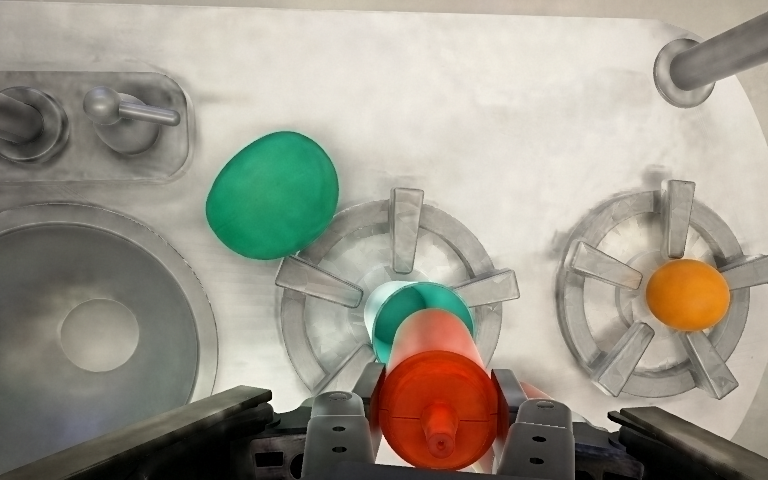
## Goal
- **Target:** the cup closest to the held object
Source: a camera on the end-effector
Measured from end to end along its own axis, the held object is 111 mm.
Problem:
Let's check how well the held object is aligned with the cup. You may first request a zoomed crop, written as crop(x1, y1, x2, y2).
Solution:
crop(330, 140, 670, 480)
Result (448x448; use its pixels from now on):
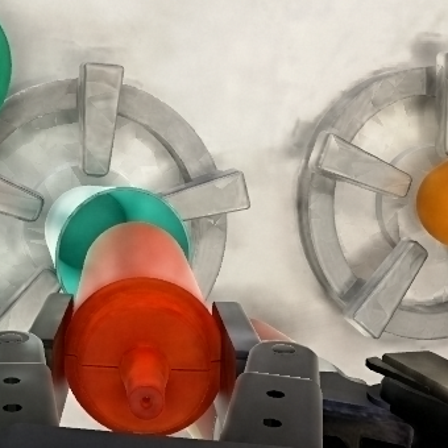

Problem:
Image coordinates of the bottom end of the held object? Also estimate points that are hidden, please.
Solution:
(135, 273)

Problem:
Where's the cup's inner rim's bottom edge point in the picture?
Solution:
(124, 323)

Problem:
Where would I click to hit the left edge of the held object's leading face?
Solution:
(83, 272)

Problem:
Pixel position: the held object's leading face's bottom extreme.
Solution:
(135, 325)

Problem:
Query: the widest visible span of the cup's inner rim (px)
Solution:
134 px

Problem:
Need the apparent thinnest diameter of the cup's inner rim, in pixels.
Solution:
128 px

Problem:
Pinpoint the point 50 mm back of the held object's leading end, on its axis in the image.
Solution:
(139, 314)

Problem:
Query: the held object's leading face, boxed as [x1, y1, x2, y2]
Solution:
[83, 221, 188, 325]

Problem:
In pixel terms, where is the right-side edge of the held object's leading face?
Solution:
(188, 274)

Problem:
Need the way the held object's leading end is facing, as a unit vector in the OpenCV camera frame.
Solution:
[0.07, -0.02, 1.00]

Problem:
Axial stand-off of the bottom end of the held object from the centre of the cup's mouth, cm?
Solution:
1.0 cm

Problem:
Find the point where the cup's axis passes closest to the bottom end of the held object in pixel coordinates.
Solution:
(132, 262)

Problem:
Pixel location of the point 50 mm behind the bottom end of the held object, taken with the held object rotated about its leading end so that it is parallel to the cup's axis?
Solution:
(183, 312)

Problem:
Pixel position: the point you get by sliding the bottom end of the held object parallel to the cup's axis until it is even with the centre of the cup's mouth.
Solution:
(127, 267)

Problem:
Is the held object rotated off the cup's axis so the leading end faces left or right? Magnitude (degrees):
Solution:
Right, 14°

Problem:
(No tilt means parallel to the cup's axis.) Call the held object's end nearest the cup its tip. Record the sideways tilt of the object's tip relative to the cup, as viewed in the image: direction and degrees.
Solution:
Right, 14°

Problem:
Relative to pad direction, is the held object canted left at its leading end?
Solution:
Yes

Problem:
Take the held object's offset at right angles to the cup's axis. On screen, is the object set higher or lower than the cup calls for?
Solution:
lower

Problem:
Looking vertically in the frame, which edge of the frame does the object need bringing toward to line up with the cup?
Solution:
The top edge

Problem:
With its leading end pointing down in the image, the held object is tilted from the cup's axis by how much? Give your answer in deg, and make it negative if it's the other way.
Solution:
-1

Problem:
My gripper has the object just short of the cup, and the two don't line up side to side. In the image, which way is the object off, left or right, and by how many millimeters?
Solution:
Right, 1 mm
